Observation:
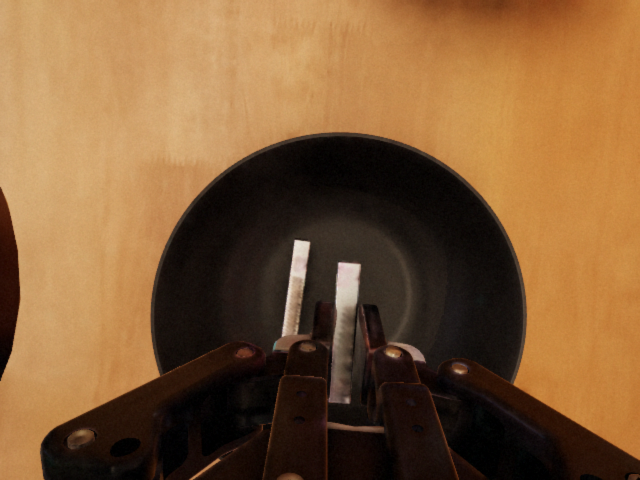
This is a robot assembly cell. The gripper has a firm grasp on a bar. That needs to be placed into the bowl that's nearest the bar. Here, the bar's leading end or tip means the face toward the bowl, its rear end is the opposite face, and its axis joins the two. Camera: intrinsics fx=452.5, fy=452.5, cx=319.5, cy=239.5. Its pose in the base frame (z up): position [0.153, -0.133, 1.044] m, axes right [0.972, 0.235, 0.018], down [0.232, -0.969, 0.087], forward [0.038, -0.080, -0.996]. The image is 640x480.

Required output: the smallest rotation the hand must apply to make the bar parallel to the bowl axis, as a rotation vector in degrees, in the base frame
[3, 3, 0]
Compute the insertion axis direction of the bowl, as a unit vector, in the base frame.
[0.00, 0.00, -1.00]
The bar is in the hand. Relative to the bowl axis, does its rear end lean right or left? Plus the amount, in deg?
1° left
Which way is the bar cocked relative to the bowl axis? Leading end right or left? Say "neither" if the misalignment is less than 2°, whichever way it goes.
neither
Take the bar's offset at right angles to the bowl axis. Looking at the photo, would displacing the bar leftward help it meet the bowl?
Yes
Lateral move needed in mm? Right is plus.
-1.0 mm
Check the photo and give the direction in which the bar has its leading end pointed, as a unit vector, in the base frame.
[0.05, -0.06, -1.00]
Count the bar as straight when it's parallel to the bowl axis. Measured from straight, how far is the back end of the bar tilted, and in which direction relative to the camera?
4°, toward the camera
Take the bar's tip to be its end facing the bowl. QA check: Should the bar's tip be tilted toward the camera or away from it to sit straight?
The tip should be tilted 4° toward the camera.
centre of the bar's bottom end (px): [343, 326]
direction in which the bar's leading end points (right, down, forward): [0.01, -0.02, 1.00]
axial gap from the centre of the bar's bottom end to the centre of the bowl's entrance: 10.5 mm
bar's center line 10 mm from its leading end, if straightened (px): [345, 333]
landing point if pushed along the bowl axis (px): [341, 320]
